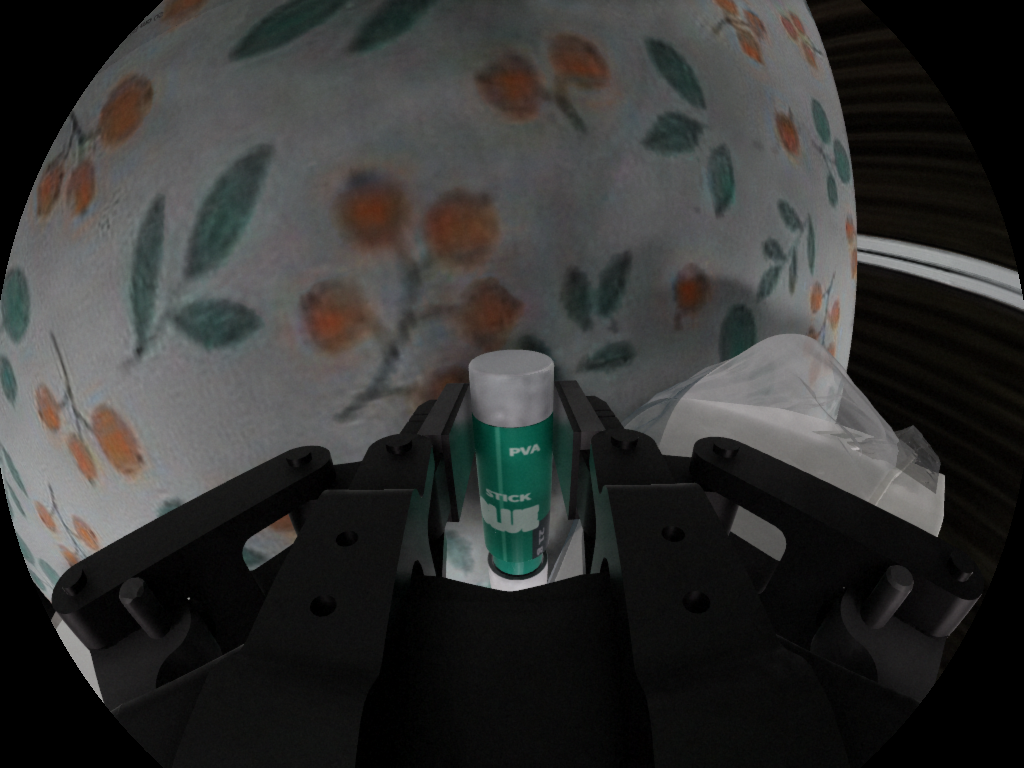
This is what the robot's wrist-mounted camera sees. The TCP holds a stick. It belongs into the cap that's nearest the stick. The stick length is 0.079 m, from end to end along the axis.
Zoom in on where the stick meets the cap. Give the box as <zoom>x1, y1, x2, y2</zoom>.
<zoom>400, 380, 620, 600</zoom>
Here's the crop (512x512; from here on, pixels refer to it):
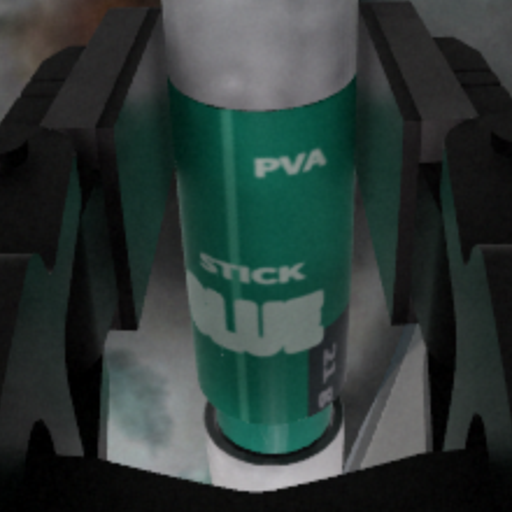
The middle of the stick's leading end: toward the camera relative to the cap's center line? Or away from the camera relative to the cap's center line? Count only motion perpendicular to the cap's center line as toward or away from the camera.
Toward
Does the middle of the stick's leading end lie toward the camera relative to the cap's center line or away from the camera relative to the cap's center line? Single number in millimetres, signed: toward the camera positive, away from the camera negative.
1.9
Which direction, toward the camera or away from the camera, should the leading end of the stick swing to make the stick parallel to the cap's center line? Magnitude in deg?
Toward, 1 degree
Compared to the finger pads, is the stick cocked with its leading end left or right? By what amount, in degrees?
0 degrees
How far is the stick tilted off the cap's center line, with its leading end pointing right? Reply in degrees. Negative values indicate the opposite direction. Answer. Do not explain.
0
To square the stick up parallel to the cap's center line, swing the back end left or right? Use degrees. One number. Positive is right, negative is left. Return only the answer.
0
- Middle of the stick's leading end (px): [273, 410]
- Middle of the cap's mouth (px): [273, 412]
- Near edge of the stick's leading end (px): [275, 454]
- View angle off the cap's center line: 41 degrees
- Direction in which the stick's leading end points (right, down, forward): [0.03, 0.93, 0.37]
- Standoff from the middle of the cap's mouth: 2.6 mm
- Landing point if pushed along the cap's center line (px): [274, 420]
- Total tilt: 1 degree
